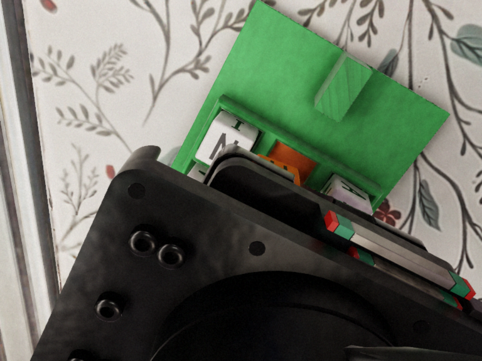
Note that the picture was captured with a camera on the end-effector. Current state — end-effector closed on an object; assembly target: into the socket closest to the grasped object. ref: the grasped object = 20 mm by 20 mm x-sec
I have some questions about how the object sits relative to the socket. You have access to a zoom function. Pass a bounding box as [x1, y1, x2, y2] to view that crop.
[160, 70, 350, 260]
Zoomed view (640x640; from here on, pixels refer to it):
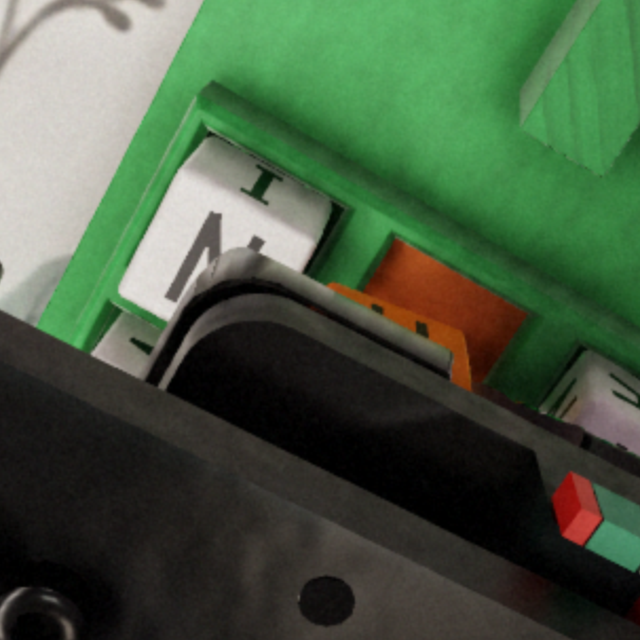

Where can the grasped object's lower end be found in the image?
[368, 366]

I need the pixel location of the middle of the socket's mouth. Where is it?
[422, 344]

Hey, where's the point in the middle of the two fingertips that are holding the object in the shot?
[370, 396]

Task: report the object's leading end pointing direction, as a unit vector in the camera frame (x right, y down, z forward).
[0.05, -0.44, 0.90]

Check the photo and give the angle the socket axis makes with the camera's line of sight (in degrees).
21°

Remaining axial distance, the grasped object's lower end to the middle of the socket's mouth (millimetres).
8 mm

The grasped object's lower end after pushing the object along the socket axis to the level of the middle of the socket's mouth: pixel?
[374, 346]

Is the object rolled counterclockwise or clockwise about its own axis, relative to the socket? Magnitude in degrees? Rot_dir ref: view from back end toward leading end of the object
counterclockwise, 7°

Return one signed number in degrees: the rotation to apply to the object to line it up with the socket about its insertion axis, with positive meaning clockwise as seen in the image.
7

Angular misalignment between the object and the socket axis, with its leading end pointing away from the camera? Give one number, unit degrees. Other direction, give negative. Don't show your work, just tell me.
-3

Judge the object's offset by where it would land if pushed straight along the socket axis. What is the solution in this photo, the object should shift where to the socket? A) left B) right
B

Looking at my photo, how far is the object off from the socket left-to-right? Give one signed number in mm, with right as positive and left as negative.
-7 mm

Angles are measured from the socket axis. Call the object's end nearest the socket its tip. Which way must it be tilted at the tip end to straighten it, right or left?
right

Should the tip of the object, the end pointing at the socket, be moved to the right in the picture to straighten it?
Yes

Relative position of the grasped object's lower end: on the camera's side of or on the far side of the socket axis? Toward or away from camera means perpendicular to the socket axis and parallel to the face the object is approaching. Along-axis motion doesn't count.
far side

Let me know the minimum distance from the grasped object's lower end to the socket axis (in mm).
7 mm
